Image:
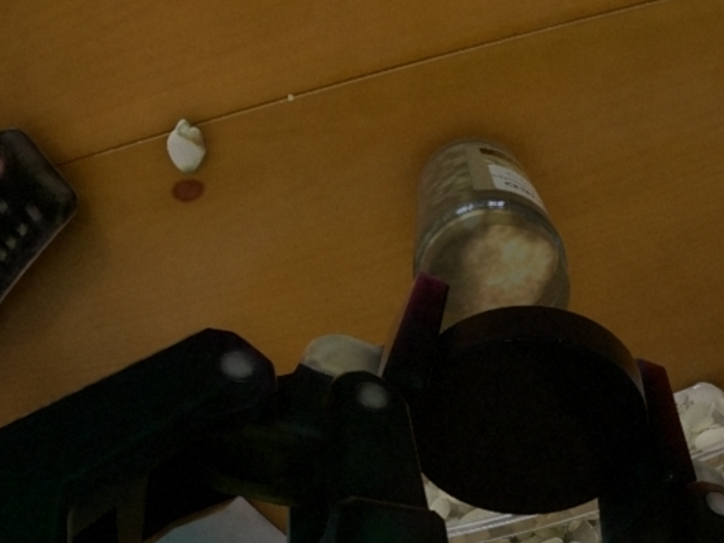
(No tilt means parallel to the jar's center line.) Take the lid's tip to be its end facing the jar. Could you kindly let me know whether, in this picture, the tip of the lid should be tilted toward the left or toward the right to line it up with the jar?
The tip should be tilted toward the left.
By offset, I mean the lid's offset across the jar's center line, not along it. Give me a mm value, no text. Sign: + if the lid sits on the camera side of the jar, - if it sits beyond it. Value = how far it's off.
-5
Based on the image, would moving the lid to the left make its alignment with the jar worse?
No
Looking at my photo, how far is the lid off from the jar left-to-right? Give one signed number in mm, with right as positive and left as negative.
+1 mm
